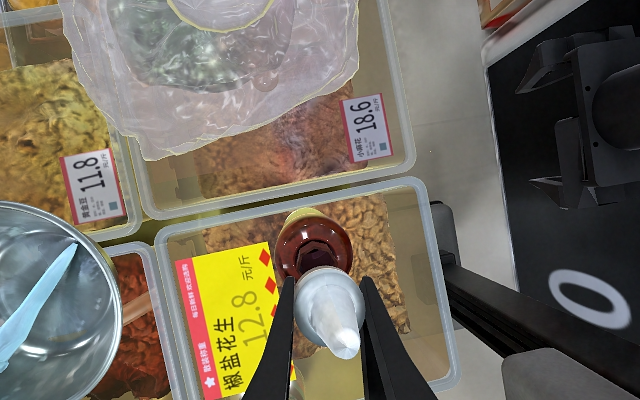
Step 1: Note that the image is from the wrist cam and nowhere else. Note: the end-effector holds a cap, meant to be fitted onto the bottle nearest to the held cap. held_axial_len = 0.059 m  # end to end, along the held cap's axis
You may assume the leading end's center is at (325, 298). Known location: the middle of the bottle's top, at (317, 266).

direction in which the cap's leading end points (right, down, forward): [-0.08, 0.10, 0.99]
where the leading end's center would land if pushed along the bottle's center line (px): (319, 277)
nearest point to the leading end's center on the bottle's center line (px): (322, 284)
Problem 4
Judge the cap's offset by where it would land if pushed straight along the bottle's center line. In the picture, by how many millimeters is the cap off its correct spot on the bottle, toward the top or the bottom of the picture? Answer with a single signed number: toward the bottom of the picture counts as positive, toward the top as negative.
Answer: +5.8 mm
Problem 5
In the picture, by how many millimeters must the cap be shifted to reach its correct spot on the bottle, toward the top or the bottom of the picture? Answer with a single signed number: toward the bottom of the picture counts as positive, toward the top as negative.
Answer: -5.8 mm
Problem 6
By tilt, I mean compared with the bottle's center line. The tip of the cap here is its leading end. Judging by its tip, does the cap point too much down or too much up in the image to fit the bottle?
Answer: down
